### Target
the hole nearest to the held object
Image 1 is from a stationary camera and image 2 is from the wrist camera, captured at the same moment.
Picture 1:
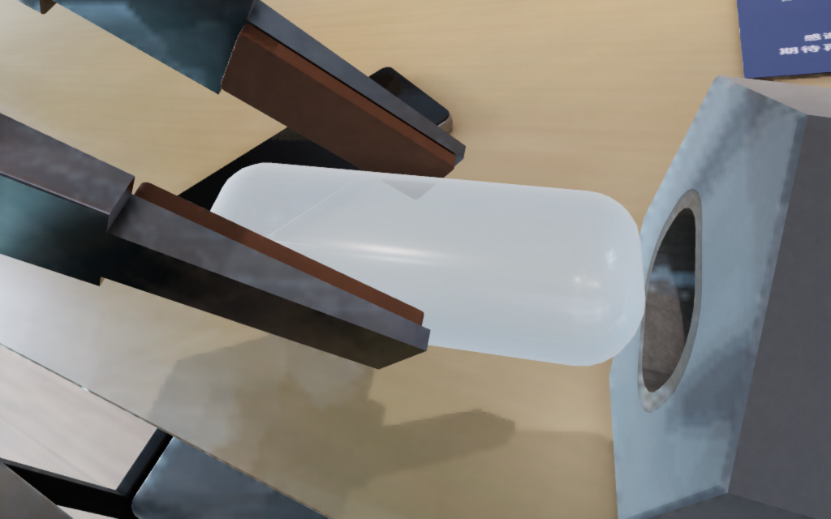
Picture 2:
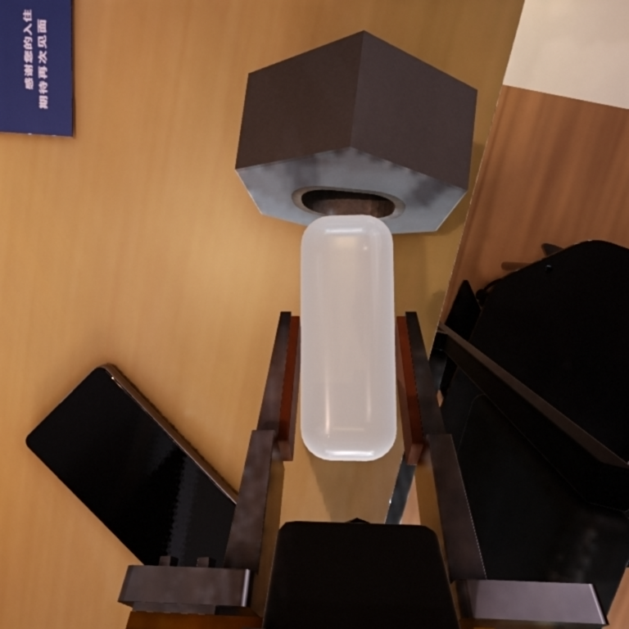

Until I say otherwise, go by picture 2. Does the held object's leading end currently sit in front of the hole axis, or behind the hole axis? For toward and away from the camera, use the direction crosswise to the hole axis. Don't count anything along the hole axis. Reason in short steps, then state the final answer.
Picture 2: leading end at x=346, y=218, hole at x=347, y=205
Picture 1: leading end at x=637, y=283, hole at x=666, y=298
Let g be the gap along the axis, d the offset away from picture 2's camera, and s the offset to the right in picture 2
s ≈ 0.0 mm
In picture 2 it looks 4.8 mm out along the axis: 0.94 g + 0.34 d = 4.8
In picture 1 it looks -1.6 mm across the axis (down is positive): 0.52 d + 0.85 s = -1.6
Solving: g = 6.2 mm, d = -3.1 mm
Answer: in front

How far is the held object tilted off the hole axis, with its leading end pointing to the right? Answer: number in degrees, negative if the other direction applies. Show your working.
Leading end at x=346, y=218
50 mm back along its center line: x=347, y=351
If it were straight, that would be at x=330, y=350
The difference has a component of 17.1 px to the right
At about 2.73 px/mm, that's 17.1 / 2.73 = 6.3 mm
Its tail end leans asin(6.3 / 50) = 7° that way, so its leading end points to the left
Answer: -7

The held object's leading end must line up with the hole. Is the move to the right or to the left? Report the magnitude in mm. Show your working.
Leading end at x=346, y=218, hole at x=347, y=205
Gap along the axis ≈ 6.2 mm
Pushed straight in, it lands at x=348, y=202
Its miss has a component of 0.1 px to the right
Scale that way ≈ 2.62 px/mm
Offset = 0.1 / 2.62 = 0.0 mm
Answer: 0.0 mm

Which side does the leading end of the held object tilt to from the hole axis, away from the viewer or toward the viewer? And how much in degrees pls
1 degree away
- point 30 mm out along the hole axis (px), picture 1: x=512, y=265
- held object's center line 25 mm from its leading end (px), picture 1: x=505, y=268
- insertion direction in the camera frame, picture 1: [0.95, 0.21, -0.23]
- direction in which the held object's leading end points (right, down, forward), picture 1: [0.98, 0.11, -0.16]
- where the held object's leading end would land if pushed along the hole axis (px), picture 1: x=672, y=290

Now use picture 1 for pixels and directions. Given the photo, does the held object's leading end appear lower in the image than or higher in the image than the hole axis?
higher

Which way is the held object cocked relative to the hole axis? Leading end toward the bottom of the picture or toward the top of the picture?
up

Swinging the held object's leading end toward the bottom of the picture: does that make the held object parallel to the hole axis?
yes
